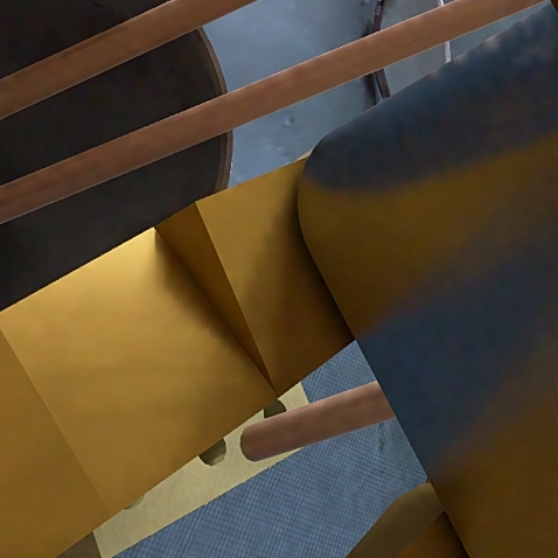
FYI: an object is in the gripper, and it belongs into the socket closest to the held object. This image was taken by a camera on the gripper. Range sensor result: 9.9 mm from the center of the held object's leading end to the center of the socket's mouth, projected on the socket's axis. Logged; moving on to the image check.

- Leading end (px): [253, 442]
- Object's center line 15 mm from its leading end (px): [307, 425]
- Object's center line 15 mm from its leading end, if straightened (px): [313, 411]
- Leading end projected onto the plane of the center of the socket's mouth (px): [214, 462]
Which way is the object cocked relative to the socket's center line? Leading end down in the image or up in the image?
Up
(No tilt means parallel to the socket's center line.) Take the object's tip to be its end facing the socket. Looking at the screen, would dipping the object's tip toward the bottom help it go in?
Yes
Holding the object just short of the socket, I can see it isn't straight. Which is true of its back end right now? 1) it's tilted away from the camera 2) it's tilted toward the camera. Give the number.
2
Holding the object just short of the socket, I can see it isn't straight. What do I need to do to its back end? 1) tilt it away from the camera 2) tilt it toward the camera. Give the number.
1
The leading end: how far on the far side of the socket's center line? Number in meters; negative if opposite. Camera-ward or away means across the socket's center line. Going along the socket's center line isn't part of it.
-0.001
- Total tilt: 12°
